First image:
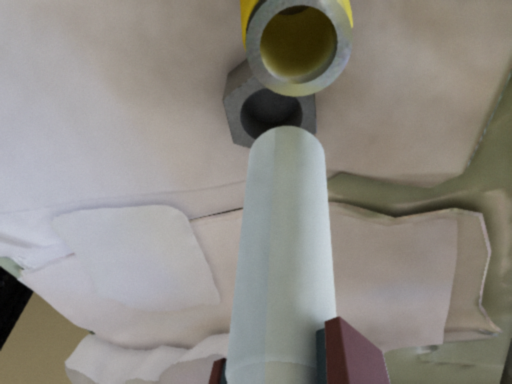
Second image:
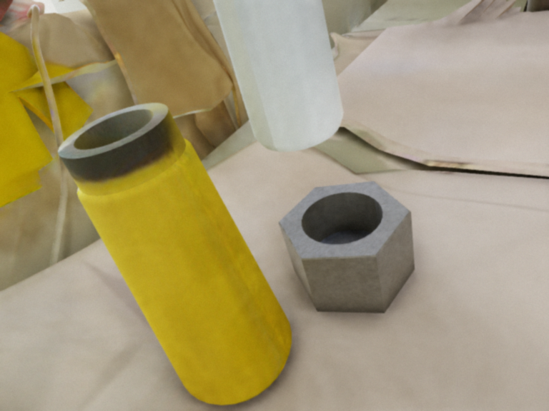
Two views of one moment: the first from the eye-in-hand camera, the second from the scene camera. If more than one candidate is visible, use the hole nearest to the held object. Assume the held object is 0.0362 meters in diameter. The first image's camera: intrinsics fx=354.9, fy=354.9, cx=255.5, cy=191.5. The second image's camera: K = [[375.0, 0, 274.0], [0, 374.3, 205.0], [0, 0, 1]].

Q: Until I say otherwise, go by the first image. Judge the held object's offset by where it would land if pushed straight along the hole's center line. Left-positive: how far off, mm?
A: -7.6 mm
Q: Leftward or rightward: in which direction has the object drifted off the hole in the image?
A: Rightward
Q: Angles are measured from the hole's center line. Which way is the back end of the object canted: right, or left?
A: It's canted left.
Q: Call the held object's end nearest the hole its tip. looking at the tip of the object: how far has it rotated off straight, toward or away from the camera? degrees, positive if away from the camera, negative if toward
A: +3°
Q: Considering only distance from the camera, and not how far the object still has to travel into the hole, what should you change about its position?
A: Move it farther from the camera
